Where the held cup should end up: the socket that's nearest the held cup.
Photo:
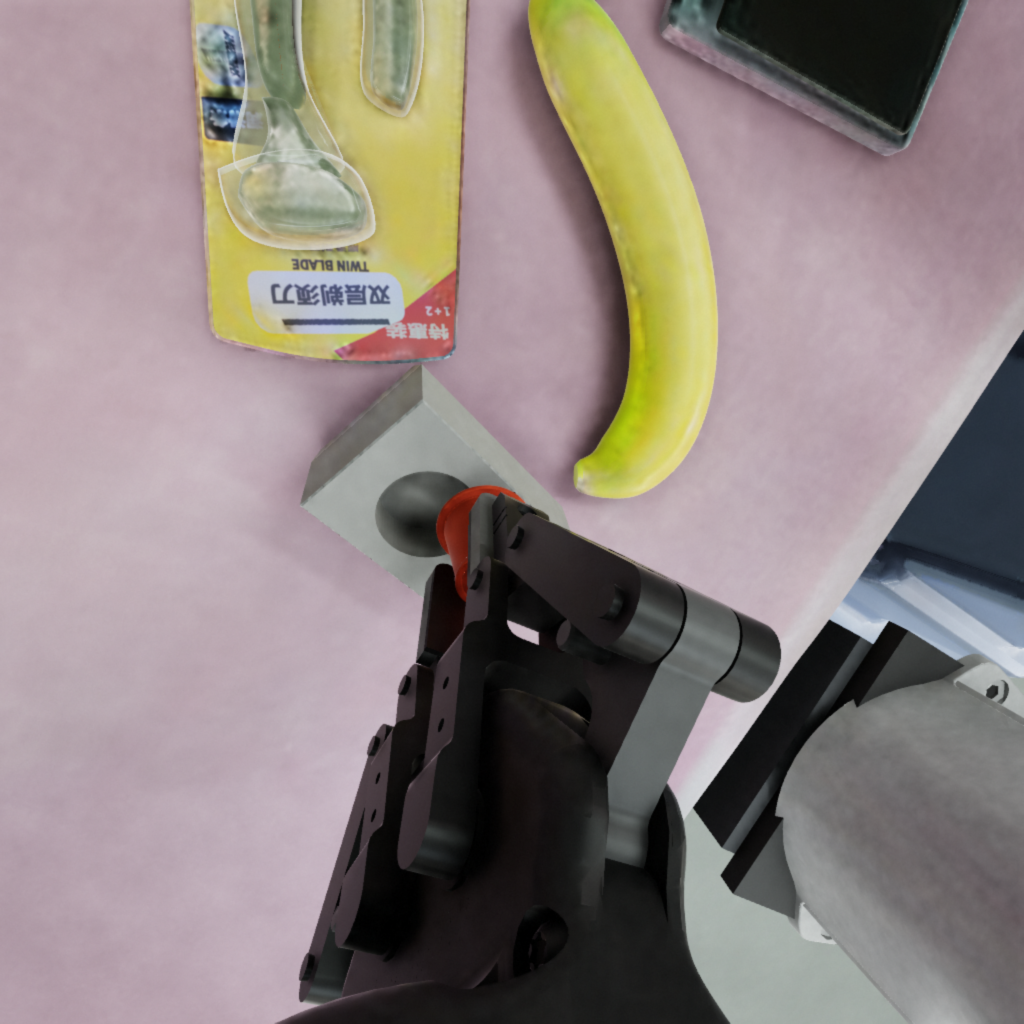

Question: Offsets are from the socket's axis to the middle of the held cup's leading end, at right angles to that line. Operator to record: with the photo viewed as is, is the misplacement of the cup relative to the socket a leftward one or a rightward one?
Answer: Rightward

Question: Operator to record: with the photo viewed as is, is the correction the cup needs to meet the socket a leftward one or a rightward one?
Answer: Leftward

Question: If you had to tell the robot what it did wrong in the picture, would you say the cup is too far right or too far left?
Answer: I'd say it's too far right.
